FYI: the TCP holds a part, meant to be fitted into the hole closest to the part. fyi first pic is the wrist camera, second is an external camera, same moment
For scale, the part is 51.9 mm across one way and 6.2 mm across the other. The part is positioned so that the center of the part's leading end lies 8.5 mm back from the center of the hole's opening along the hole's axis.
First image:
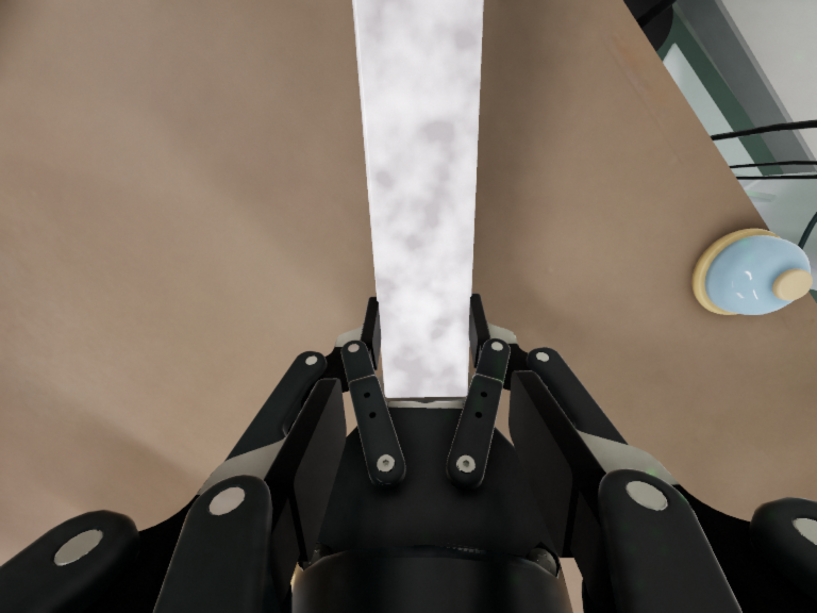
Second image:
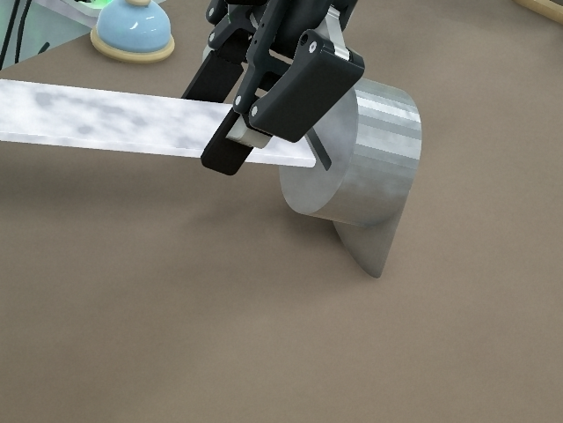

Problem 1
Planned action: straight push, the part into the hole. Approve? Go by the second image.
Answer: No. Tilt the part's back end 8.0° toward the top of the picture and 5.1° nearer to the camera, pivoting on its leading end. Then push it straight in.
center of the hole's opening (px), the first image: (426, 404)
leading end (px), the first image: (425, 395)
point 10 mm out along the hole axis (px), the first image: (426, 393)
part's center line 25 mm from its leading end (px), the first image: (425, 361)
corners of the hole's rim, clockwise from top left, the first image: (386, 401), (466, 399), (467, 407), (385, 409)
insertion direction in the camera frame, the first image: [0.05, 0.84, 0.54]
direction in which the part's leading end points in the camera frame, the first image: [0.04, 0.92, 0.39]
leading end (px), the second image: (303, 138)
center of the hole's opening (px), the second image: (315, 141)
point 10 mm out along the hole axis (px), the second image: (300, 137)
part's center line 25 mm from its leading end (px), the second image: (262, 134)
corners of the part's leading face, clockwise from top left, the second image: (292, 110), (317, 160), (314, 168), (289, 118)
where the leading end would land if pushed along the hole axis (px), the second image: (315, 141)
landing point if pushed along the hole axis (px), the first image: (426, 404)

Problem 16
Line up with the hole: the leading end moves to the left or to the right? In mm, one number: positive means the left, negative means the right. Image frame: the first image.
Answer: -0.1
